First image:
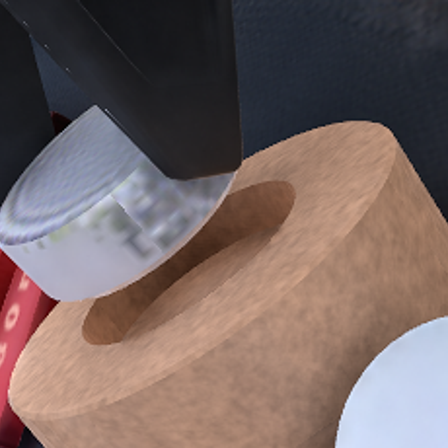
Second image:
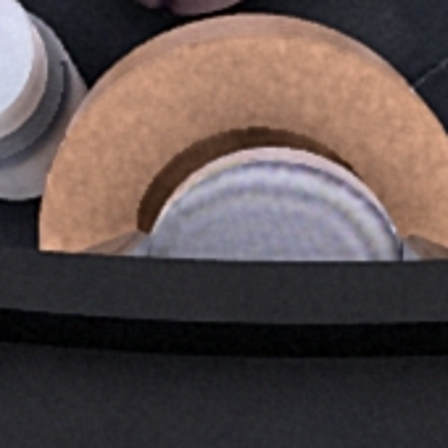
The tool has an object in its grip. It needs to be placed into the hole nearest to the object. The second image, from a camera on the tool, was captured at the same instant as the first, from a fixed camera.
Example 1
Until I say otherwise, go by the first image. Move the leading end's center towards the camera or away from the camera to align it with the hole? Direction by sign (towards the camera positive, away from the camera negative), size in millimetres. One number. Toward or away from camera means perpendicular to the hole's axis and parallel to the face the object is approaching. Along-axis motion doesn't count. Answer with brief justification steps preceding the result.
The first image: leading end at (142, 217), hole at (183, 261)
The second image: leading end at (274, 264), hole at (257, 242)
Let g be the gap along the axis, d the offset away from the first image's camera, and s the offset to the right in the first image
s ≈ -1.1 mm
In the first image it looks 8.8 mm out along the axis: 0.96 g + 0.29 d = 8.8
In the second image it looks 2.0 mm across the axis (right is positive): 0.67 d - 0.74 s = 2.0
Solving: g = 8.6 mm, d = 1.8 mm
Answer: 1.8
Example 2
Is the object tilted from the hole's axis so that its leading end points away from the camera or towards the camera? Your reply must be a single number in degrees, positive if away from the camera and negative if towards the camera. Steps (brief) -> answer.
Leading end at (142, 217)
10 mm back along its center line: (102, 168)
If it were straight, that would be at (103, 164)
The difference has a component of 1.8 px towards the camera
At about 1.13 px/mm, that's 1.8 / 1.13 = 1.6 mm
Its rear end leans asin(1.6 / 10) = 9° that way, so its leading end points away from the camera
Answer: 9
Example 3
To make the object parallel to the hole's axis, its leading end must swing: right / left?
Left
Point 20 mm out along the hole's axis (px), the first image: (105, 154)
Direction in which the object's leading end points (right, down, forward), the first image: [0.62, 0.64, 0.44]
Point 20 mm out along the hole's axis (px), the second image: (265, 292)
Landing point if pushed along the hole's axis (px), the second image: (270, 243)
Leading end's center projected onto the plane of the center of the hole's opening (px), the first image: (175, 262)
